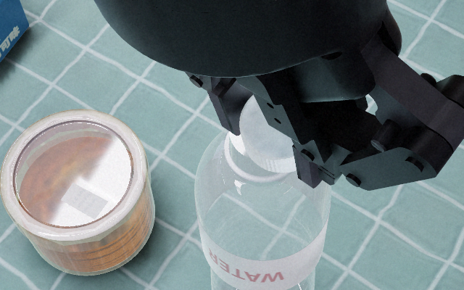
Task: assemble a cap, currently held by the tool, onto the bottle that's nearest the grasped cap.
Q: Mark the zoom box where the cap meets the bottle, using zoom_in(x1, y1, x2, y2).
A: zoom_in(200, 70, 380, 250)
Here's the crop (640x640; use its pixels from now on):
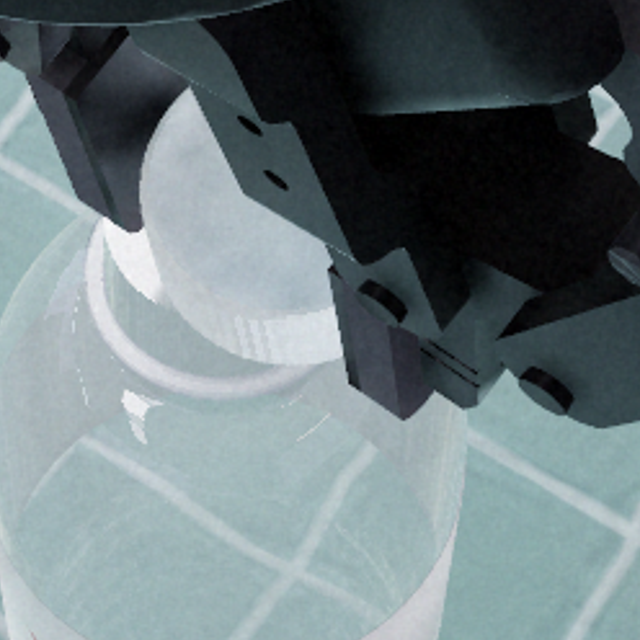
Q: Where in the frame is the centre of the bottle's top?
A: (222, 212)
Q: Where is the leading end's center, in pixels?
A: (296, 229)
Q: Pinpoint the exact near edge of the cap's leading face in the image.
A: (296, 366)
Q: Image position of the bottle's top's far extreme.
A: (225, 107)
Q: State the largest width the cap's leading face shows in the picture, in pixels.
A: 291 px
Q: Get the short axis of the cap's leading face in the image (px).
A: 268 px
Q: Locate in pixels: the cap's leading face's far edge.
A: (296, 96)
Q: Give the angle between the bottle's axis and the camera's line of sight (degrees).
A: 29.4 degrees
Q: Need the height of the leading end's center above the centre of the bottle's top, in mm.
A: 5 mm
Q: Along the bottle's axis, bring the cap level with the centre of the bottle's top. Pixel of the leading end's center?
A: (295, 251)
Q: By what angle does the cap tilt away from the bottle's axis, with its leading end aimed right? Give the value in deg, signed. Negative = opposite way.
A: 5.7
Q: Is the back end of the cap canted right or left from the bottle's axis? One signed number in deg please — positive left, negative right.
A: 5.7
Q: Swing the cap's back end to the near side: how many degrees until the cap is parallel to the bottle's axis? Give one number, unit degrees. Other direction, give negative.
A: -7.8
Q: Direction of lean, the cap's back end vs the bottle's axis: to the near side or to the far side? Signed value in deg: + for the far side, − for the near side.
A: -7.8
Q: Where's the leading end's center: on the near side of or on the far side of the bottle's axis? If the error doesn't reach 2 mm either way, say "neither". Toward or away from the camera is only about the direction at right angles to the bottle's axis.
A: Near side
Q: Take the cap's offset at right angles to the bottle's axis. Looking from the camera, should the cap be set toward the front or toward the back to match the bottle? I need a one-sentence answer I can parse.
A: It should be set toward the back.
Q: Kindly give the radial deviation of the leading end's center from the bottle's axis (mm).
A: 9 mm
